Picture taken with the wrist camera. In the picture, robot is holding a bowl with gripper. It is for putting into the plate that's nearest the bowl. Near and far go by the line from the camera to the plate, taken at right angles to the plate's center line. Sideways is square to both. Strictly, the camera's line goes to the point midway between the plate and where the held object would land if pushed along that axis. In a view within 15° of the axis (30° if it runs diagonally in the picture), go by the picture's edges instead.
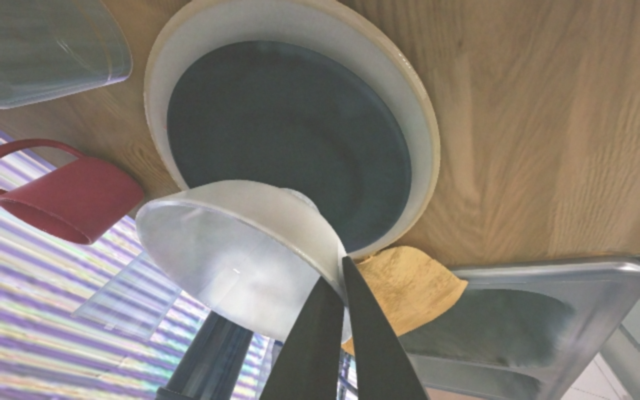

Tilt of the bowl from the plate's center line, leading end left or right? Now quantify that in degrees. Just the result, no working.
7 degrees right
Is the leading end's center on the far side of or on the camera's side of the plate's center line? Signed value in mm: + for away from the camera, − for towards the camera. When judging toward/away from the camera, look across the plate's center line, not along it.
17.8
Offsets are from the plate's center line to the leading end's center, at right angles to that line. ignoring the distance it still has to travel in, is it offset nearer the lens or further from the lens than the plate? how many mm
further from the lens, 17.8 mm
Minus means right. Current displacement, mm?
-12.5 mm
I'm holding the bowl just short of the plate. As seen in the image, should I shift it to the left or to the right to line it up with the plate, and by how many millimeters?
To the left, 12.5 mm
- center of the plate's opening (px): (286, 193)
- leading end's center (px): (291, 214)
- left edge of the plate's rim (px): (181, 145)
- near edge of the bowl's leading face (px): (302, 193)
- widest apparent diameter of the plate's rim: 232 px
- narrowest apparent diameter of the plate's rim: 171 px
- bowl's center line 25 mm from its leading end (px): (280, 231)
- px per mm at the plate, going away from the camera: 0.7
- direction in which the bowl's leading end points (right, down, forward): [0.29, -0.58, 0.76]
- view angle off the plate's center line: 45 degrees
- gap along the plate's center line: 6.0 mm
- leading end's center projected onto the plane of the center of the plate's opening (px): (293, 210)
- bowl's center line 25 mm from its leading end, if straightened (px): (283, 233)
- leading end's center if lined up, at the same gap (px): (284, 197)
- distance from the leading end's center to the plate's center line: 21.7 mm
